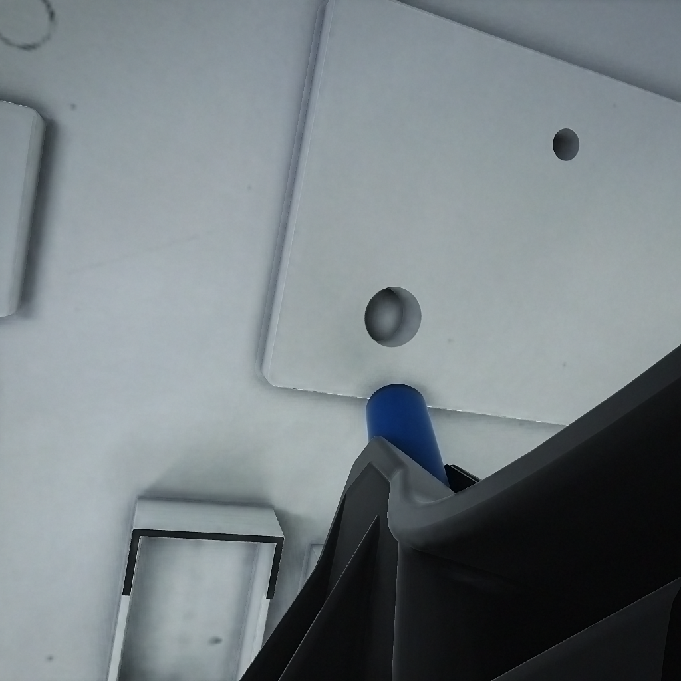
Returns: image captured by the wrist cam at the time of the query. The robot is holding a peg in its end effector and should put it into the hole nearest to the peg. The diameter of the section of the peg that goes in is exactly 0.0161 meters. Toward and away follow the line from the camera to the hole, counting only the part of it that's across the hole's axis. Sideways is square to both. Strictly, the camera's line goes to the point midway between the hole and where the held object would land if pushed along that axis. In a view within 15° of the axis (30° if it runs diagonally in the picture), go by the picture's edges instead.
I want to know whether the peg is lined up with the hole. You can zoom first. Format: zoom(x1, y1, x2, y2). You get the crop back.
zoom(220, 200, 580, 560)
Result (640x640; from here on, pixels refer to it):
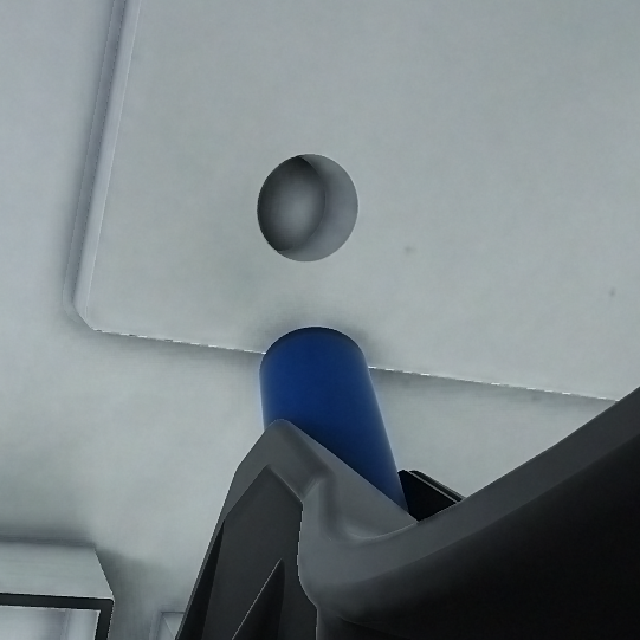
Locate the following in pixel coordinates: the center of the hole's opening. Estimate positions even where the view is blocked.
(308, 208)
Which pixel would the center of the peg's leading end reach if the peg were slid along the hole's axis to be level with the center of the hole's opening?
(284, 355)
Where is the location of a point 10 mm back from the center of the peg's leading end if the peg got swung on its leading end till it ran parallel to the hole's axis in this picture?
(339, 390)
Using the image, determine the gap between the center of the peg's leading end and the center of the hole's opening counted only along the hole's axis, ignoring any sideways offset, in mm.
12.3
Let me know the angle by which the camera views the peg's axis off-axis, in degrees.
31
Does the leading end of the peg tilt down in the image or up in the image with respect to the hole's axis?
up
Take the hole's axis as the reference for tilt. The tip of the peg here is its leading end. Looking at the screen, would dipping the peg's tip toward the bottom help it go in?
Yes
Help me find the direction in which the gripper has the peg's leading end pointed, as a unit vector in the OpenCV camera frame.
[0.00, -0.40, 0.92]
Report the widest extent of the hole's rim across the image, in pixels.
108
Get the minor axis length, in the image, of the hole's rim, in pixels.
99
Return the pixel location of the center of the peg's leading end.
(313, 373)
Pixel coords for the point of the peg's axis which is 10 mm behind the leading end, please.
(319, 409)
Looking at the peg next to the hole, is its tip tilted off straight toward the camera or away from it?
Its tip is tilted off away from the camera.
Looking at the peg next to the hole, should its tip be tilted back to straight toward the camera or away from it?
Its tip should be tilted back toward the camera.
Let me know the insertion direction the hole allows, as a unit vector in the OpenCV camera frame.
[-0.28, -0.12, 0.95]
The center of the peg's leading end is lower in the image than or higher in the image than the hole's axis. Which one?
lower
